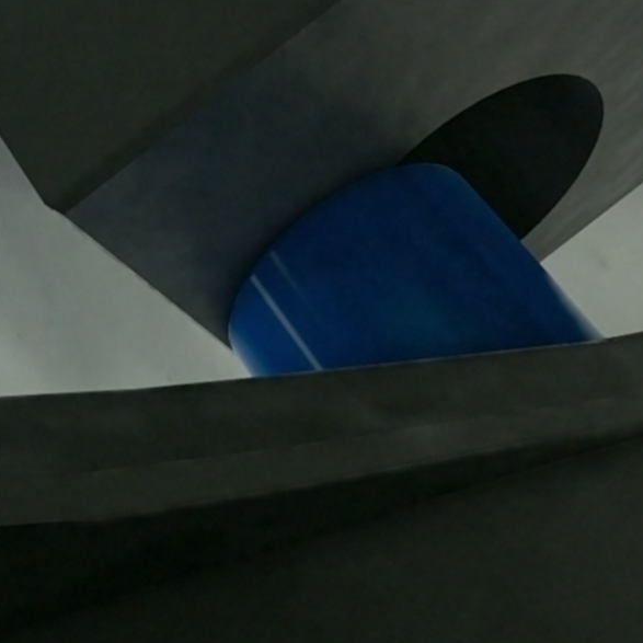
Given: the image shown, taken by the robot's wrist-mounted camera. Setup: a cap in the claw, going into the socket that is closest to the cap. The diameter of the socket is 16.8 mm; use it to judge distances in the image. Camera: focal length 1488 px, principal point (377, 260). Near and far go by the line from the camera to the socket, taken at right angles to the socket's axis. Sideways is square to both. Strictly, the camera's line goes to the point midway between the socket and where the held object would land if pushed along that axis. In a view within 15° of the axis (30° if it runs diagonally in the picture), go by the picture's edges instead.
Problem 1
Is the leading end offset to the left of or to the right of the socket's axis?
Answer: left
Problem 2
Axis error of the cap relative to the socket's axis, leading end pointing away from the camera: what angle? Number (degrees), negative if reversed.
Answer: +1
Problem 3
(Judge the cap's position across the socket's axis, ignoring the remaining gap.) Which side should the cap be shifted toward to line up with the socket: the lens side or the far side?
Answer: the far side
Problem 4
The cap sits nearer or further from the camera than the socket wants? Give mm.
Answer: Nearer, 3 mm.
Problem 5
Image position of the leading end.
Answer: (348, 264)
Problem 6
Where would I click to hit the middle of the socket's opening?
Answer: (472, 198)
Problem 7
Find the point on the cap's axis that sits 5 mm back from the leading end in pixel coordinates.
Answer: (405, 339)
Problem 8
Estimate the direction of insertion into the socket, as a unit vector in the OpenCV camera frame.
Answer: [-0.55, -0.71, 0.43]
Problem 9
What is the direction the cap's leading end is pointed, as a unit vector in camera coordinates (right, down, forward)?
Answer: [-0.55, -0.71, 0.44]
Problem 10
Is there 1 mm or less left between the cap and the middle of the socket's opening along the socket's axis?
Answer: yes
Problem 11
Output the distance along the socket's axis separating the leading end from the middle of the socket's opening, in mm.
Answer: 0 mm
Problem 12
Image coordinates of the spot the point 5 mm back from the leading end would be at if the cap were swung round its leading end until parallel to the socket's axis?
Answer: (405, 339)
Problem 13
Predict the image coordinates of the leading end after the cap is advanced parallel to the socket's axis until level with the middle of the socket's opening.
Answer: (347, 262)
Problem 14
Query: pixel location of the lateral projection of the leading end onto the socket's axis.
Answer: (473, 200)
